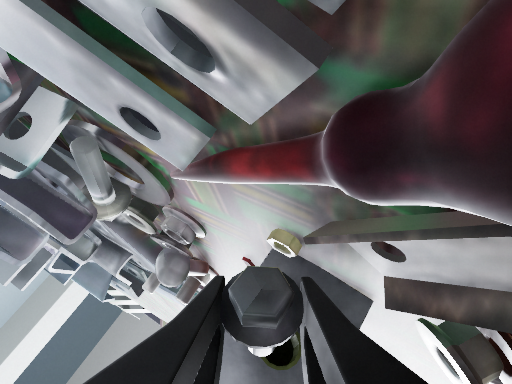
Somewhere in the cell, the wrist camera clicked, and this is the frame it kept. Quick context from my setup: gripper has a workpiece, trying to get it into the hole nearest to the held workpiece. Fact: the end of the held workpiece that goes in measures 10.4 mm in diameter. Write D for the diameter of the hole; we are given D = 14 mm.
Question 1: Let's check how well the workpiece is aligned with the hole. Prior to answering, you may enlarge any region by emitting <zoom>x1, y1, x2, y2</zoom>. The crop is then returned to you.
<zoom>190, 244, 330, 384</zoom>
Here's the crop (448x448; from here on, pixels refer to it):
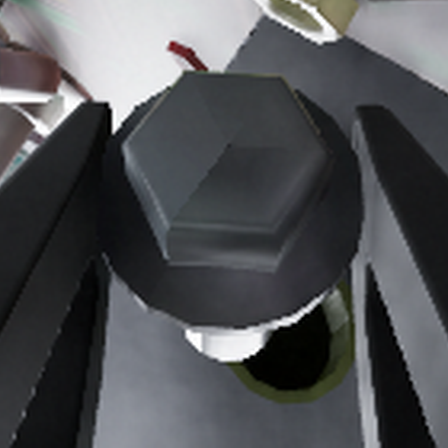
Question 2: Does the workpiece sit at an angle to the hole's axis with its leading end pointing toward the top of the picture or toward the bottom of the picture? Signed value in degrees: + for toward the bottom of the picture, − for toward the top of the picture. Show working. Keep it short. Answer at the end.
Leading end at (229, 315)
30 mm back along its center line: (228, 179)
If it were straight, that would be at (233, 283)
The difference has a component of 106.2 px toward the top of the picture
At about 12.03 px/mm, that's 106.2 / 12.03 = 8.8 mm
Its rear end leans asin(8.8 / 30) = 17° that way, so its leading end points toward the bottom of the picture
Answer: 17
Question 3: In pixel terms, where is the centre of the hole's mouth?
(288, 324)
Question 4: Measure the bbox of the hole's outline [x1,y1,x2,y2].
[229, 261, 348, 390]
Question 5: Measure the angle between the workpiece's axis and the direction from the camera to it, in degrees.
22
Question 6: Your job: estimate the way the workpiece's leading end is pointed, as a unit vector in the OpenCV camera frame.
[0.01, 0.71, 0.71]
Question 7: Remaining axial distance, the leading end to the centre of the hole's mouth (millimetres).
Can't tell exactly when looking along the axis: roughly 1 to 16 mm. A look from the side would help.
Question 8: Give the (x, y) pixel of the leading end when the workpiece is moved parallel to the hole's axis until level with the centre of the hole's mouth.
(228, 322)
